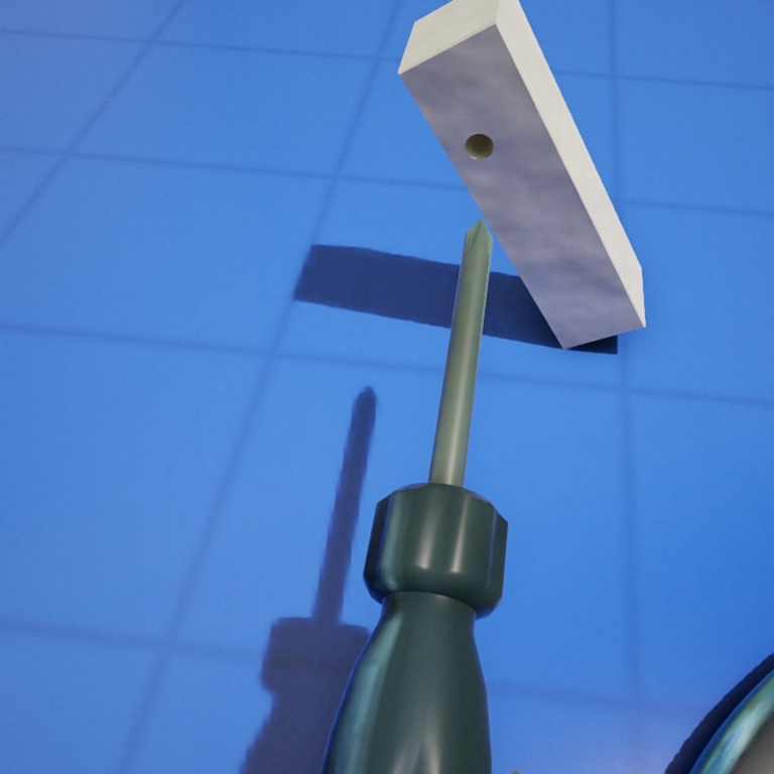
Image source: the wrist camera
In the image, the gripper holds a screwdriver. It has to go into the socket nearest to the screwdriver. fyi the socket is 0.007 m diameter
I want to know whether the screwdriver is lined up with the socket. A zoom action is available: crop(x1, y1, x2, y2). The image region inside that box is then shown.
crop(330, 50, 600, 320)
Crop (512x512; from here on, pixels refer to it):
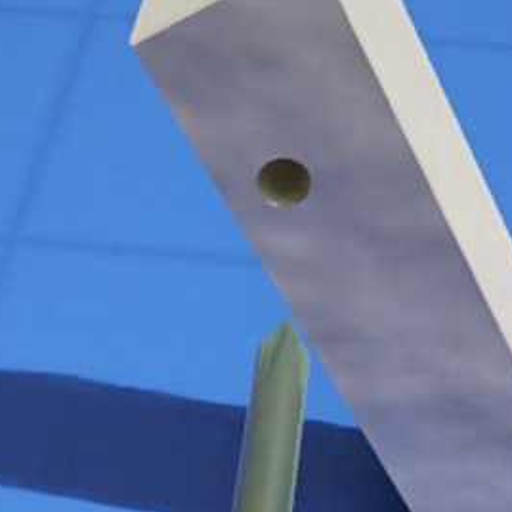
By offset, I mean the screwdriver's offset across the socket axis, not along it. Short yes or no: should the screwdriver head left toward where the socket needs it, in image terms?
Yes
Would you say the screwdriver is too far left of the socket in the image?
No
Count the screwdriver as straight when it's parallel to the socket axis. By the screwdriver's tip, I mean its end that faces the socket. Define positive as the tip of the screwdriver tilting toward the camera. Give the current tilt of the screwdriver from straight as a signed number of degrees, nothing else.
6
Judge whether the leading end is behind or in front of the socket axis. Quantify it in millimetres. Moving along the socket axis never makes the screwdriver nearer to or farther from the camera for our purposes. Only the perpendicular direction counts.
Behind, 0.6 mm
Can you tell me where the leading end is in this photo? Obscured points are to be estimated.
(287, 323)
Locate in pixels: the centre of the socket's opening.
(283, 183)
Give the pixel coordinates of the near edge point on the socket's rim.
(287, 158)
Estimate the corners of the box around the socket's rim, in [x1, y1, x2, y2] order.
[256, 158, 311, 207]
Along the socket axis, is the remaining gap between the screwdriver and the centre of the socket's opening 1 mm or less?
No
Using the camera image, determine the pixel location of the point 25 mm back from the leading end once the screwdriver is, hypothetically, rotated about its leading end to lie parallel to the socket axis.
(265, 470)
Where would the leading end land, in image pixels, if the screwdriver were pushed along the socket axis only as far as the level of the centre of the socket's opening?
(307, 190)
